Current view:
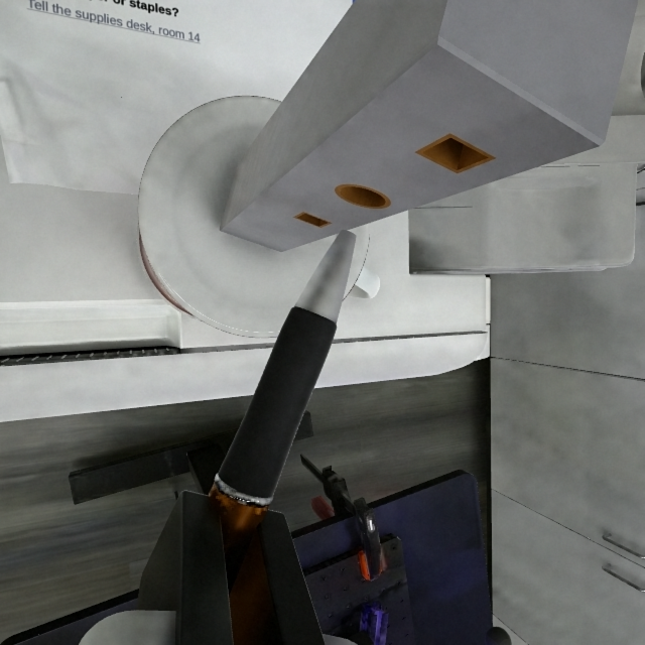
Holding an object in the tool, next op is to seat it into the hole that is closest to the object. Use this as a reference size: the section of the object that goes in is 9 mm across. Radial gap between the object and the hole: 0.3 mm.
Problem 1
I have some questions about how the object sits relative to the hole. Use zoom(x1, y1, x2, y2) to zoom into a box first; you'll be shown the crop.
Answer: zoom(220, 180, 480, 440)
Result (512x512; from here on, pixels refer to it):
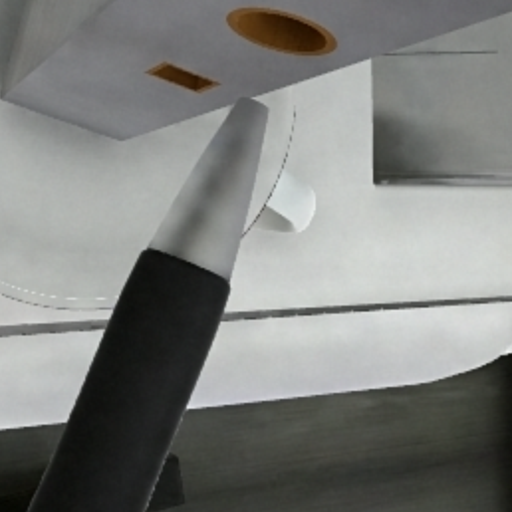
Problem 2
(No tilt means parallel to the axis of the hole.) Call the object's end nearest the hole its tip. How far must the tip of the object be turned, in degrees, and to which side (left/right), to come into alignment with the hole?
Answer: 7 degrees, left
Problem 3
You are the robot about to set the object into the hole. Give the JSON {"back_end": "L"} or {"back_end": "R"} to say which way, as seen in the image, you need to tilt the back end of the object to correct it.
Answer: {"back_end": "R"}
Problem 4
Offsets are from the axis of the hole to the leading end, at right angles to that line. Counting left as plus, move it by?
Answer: -1 mm
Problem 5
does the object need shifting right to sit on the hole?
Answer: yes
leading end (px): [254, 104]
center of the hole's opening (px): [281, 32]
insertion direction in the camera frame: [0.26, -0.96, 0.06]
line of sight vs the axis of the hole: 70°
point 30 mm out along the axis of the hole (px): [206, 310]
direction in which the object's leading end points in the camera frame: [0.38, -0.92, 0.06]
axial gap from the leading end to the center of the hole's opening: 8 mm
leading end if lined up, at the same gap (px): [261, 105]
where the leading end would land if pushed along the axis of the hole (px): [273, 32]
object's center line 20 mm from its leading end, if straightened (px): [204, 289]
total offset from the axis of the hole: 1 mm
